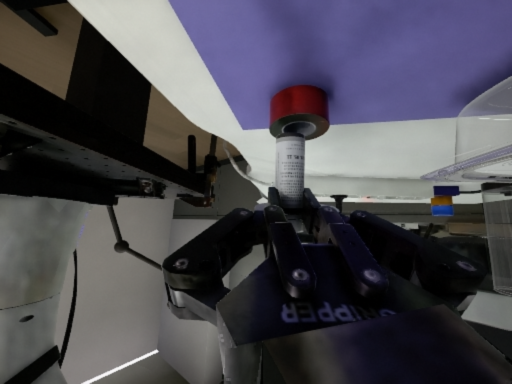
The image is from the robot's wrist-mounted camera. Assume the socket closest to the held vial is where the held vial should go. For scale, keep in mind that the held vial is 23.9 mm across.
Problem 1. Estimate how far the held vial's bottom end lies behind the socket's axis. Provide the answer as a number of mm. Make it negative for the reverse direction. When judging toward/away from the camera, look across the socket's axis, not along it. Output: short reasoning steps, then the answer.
Leading end at (290, 135), socket at (298, 129)
Gap along the axis ≈ 10.5 mm
Pushed straight in, it lands at (290, 123)
Its miss has a component of 6.4 px toward the viewer
Scale that way ≈ 0.56 px/mm
Offset = 6.4 / 0.56 = 11.4 mm
Final answer: -11.4
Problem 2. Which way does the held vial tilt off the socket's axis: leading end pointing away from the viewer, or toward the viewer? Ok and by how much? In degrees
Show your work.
If it were straight, the held vial would be seen about 65° from end-on
It's seen about 75° from end-on
Its rear end leans 75 - 65 = 10° away from the viewer, so its leading end points toward the viewer
Final answer: Toward, 10 degrees
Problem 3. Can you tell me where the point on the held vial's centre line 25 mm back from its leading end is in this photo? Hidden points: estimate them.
(289, 165)
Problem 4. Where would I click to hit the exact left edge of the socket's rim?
(283, 130)
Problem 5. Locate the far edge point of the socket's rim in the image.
(298, 136)
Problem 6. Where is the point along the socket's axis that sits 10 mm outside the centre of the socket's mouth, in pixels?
(298, 140)
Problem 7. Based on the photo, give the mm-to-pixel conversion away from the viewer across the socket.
0.5
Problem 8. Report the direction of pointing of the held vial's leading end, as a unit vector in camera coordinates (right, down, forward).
[0.02, -1.00, -0.01]
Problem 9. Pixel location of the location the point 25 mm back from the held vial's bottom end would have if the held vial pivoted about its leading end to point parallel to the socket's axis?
(290, 164)
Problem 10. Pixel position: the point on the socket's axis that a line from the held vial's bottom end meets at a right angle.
(298, 141)
